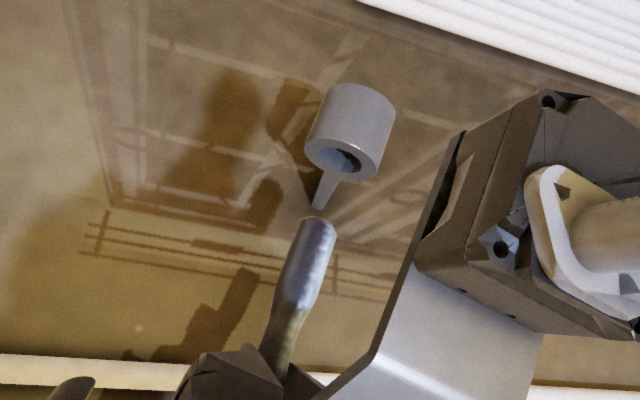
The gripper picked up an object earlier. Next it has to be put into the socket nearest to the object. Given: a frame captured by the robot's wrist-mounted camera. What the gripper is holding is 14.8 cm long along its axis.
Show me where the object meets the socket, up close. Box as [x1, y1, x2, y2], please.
[210, 100, 490, 380]
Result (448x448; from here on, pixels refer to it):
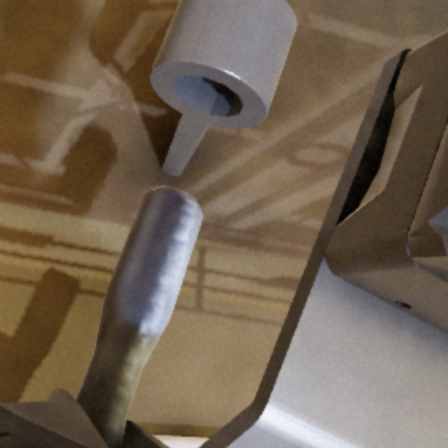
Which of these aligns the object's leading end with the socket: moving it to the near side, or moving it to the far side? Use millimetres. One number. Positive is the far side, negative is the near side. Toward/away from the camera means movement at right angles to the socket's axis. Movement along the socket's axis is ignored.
+3.1
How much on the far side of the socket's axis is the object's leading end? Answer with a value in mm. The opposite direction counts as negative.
-3.1
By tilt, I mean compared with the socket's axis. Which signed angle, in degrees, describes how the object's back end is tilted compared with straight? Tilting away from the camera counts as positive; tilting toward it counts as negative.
-12°
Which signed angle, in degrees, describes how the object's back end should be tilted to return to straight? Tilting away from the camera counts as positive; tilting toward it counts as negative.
+12°
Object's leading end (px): (174, 200)
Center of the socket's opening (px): (207, 96)
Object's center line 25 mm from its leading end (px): (146, 283)
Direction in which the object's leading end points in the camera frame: [0.28, -0.79, 0.55]
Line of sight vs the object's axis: 59 deg
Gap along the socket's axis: 33.4 mm
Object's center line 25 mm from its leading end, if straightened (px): (141, 289)
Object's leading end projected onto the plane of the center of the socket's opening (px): (214, 94)
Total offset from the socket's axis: 3.4 mm
